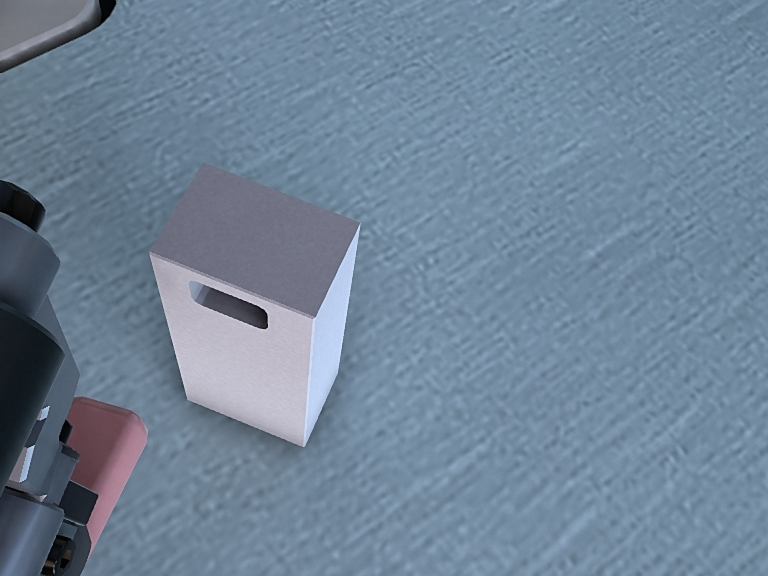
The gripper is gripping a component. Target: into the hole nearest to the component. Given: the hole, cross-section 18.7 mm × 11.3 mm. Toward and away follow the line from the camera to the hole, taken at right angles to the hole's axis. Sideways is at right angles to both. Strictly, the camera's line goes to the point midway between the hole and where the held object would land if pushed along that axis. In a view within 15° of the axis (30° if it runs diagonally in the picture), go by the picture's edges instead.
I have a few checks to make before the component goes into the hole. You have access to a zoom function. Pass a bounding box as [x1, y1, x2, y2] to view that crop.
[0, 170, 360, 530]
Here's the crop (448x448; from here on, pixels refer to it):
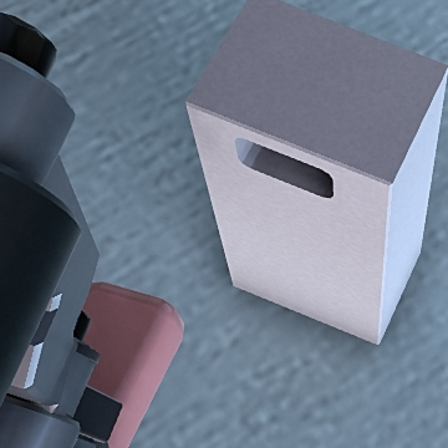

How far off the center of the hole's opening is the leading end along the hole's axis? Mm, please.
31.3 mm

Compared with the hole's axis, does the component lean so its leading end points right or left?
left

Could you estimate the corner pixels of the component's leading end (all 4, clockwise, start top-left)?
(89, 273), (176, 298), (190, 323), (106, 298)

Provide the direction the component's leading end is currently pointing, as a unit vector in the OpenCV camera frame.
[0.30, -0.79, 0.53]

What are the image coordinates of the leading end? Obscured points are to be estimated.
(140, 298)

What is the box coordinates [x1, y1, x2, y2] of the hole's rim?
[233, 134, 333, 201]

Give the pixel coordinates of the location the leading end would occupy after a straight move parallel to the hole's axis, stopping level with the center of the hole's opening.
(229, 143)

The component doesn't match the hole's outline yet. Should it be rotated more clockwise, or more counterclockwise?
It should be rotated more clockwise.

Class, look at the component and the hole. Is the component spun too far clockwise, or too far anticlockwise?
anticlockwise

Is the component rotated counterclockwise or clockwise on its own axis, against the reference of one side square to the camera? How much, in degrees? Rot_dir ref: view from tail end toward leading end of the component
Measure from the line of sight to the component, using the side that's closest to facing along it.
27° counterclockwise

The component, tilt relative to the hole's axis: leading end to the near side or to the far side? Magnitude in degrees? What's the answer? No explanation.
5° to the far side

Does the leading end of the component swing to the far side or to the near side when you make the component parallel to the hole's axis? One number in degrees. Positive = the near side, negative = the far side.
5

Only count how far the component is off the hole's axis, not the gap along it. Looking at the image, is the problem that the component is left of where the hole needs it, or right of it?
It's left of it.

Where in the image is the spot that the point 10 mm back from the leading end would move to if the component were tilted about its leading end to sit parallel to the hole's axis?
(109, 353)

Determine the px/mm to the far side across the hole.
2.2

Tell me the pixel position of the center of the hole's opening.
(284, 168)
